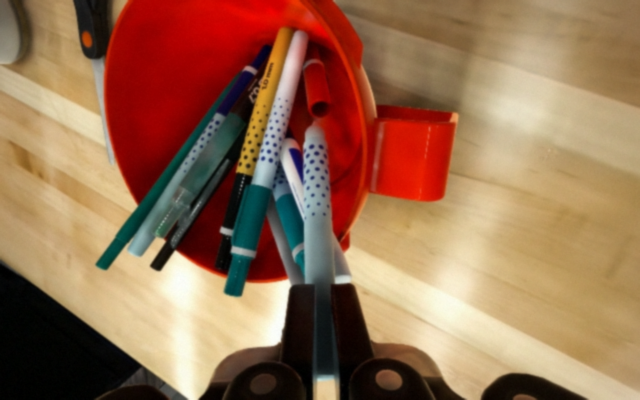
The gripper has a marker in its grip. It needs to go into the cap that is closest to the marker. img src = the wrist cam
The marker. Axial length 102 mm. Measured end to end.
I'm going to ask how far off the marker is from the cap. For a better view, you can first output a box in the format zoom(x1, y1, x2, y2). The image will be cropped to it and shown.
zoom(270, 60, 400, 190)
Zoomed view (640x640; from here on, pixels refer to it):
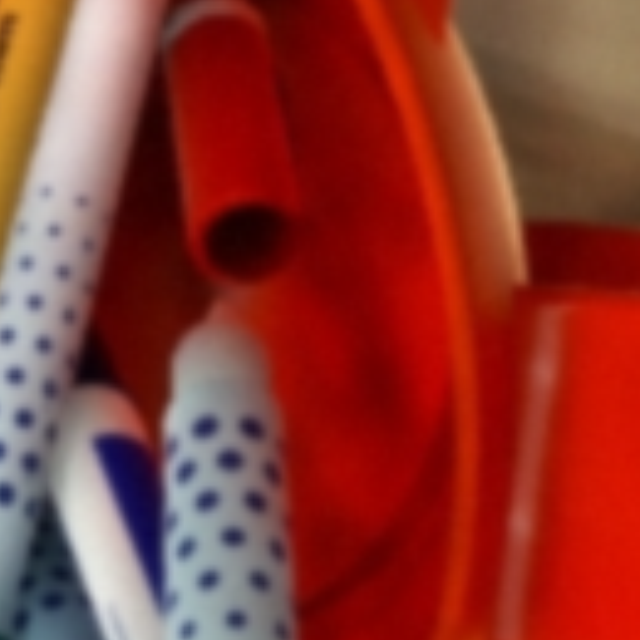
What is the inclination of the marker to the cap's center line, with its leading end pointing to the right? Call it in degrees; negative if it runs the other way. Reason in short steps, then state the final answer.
Leading end at (219, 303)
30 mm back along its center line: (228, 557)
If it were straight, that would be at (257, 557)
The difference has a component of 28.7 px to the left
At about 12.57 px/mm, that's 28.7 / 12.57 = 2.3 mm
Its tail end leans asin(2.3 / 30) = 4° that way, so its leading end points to the right
Final answer: 4
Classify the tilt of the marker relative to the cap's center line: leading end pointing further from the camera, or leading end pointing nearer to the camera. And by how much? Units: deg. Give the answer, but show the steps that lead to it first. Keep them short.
Leading end at (219, 303)
30 mm back along its center line: (228, 557)
If it were straight, that would be at (257, 557)
The difference has a component of 3.9 px nearer to the camera
At about 8.07 px/mm, that's 3.9 / 8.07 = 0.5 mm
Its tail end leans asin(0.5 / 30) = 1° that way, so its leading end points further from the camera
Final answer: further, 1 degree
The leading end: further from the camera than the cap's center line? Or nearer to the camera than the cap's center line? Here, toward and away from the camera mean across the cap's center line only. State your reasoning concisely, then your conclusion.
Leading end at (219, 303), cap at (250, 242)
Gap along the axis ≈ 15.1 mm
Pushed straight in, it lands at (204, 196)
Its miss has a component of 52.9 px nearer to the camera
Scale that way ≈ 8.34 px/mm
Offset = 52.9 / 8.34 = 6.3 mm
Final answer: nearer
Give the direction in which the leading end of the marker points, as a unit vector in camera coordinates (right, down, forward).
[-0.03, -0.81, 0.59]
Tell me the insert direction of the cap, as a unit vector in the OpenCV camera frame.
[-0.11, -0.81, 0.58]
